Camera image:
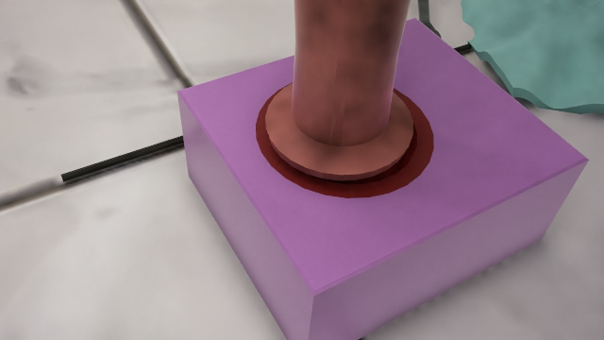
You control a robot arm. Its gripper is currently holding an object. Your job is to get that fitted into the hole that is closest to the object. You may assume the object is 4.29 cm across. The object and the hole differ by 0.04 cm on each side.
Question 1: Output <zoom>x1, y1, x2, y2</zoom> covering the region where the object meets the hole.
<zoom>210, 0, 510, 300</zoom>
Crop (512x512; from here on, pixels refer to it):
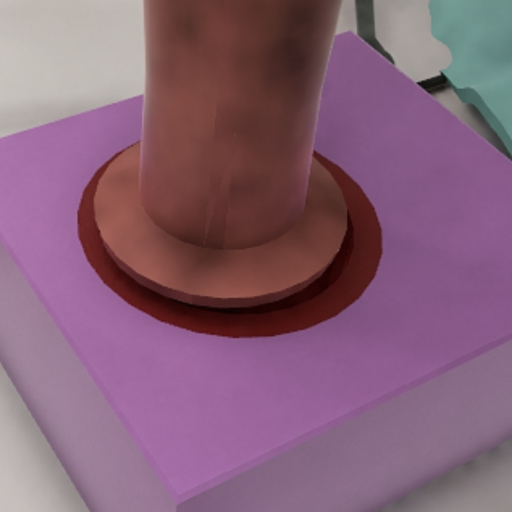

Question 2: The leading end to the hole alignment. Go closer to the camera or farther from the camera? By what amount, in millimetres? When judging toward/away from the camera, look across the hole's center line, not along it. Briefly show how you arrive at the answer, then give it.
Leading end at (219, 217), hole at (229, 221)
Gap along the axis ≈ 3.2 mm
Pushed straight in, it lands at (217, 230)
Its miss has a component of 10.6 px closer to the camera
Scale that way ≈ 3.89 px/mm
Offset = 10.6 / 3.89 = 2.7 mm
Final answer: 2.7 mm farther

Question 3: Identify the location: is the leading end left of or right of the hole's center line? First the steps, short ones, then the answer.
Leading end at (219, 217), hole at (229, 221)
Gap along the axis ≈ 3.2 mm
Pushed straight in, it lands at (217, 230)
Its miss has a component of 11.1 px left
Scale that way ≈ 5.7 px/mm
Offset = 11.1 / 5.7 = 1.9 mm
Final answer: left

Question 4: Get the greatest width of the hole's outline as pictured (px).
248

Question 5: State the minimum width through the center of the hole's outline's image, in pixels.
169

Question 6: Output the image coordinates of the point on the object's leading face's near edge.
(206, 308)

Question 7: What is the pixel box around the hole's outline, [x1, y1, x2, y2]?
[106, 142, 353, 314]

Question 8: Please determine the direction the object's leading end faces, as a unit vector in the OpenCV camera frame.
[-0.03, 0.67, 0.74]

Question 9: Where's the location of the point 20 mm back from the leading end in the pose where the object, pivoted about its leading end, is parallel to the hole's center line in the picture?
(231, 124)

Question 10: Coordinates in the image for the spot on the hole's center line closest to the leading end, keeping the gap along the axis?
(231, 208)
